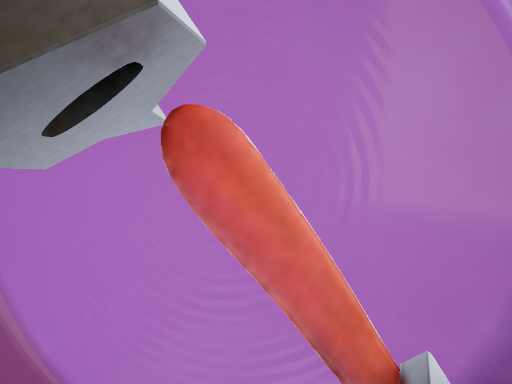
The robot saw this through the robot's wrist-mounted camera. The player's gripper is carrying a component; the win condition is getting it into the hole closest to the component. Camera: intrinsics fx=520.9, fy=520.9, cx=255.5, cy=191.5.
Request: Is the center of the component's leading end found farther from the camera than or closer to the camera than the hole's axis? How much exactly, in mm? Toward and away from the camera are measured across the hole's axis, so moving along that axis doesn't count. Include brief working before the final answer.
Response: Leading end at [173, 108], hole at [92, 100]
Gap along the axis ≈ 8.7 mm
Pushed straight in, it lands at [151, 75]
Its miss has a component of 9.4 px farther from the camera
Scale that way ≈ 1.91 px/mm
Offset = 9.4 / 1.91 = 4.9 mm
Final answer: farther, 4.9 mm
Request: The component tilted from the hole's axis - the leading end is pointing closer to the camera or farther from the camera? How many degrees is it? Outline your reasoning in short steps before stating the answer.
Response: If it were straight, the component would be seen about 72° from end-on
It's seen about 78° from end-on
Its back end leans 78 - 72 = 6° farther from the camera, so its leading end points closer to the camera
Final answer: closer, 6°
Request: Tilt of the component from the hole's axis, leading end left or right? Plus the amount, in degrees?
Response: left, 2°
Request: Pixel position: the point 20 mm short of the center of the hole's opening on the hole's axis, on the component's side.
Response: [145, 183]
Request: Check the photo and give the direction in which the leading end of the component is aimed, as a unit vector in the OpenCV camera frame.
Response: [-0.57, -0.82, -0.01]
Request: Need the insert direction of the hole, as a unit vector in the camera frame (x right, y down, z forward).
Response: [-0.55, -0.83, 0.09]
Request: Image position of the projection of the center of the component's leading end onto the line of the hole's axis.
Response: [115, 136]
